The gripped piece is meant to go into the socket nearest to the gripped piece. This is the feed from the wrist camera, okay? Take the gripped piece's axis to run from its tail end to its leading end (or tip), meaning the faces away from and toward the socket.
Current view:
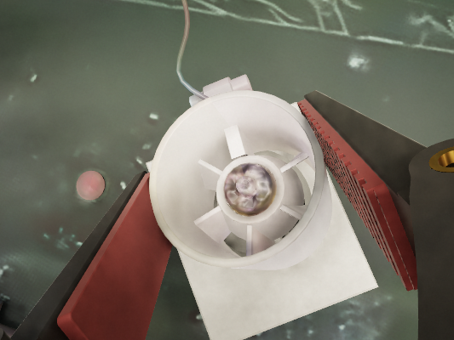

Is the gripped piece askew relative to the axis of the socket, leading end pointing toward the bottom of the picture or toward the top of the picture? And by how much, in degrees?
12 degrees down
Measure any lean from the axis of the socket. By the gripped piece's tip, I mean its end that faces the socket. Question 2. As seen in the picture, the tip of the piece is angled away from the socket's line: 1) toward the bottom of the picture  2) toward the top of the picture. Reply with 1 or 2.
1
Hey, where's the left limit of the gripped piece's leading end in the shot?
(208, 207)
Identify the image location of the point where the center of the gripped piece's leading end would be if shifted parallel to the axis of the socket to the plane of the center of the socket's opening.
(265, 203)
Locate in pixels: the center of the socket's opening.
(255, 205)
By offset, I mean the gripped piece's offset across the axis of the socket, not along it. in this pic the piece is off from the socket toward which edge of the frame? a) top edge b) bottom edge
a
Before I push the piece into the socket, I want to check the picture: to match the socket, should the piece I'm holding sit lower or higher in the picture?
lower
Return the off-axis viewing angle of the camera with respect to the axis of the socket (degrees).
2
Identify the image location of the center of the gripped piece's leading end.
(267, 204)
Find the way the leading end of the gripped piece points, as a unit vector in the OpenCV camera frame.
[0.32, 0.32, 0.89]
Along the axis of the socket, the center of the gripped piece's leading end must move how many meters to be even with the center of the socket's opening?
Unclear when looking along the axis: probably 0.0150 to 0.0340 m. A side view would settle it.
